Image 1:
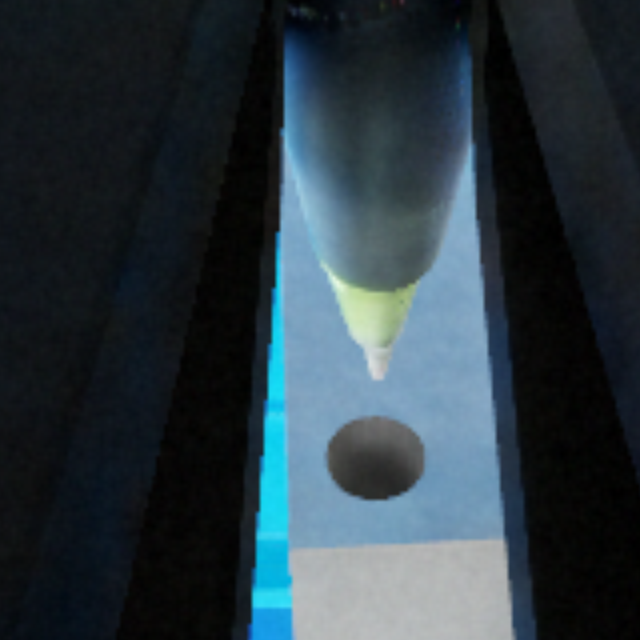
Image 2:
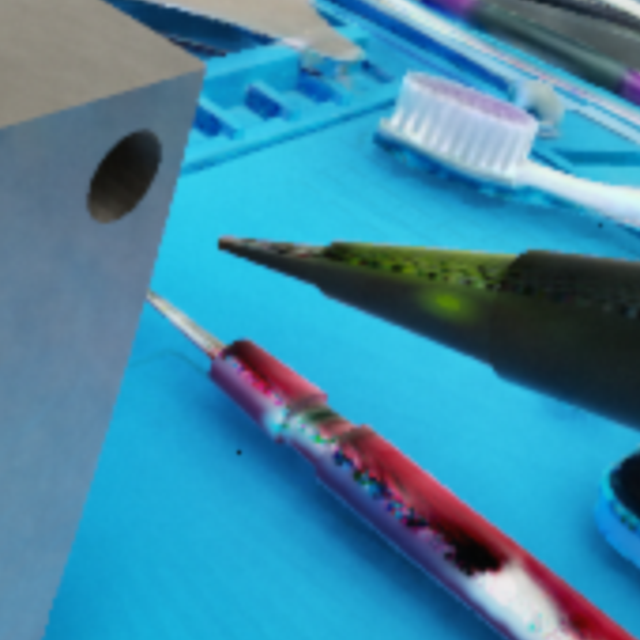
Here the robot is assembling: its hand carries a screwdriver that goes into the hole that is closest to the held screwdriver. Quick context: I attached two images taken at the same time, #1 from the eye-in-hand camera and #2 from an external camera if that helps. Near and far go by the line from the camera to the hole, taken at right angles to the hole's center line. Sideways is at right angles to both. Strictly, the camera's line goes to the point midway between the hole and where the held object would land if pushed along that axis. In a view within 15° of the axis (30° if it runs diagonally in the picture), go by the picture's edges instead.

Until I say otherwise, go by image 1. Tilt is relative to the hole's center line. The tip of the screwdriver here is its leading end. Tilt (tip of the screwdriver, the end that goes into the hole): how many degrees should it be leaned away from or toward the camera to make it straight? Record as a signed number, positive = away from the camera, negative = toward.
-19.6°

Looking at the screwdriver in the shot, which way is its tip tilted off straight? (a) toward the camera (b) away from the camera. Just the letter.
b
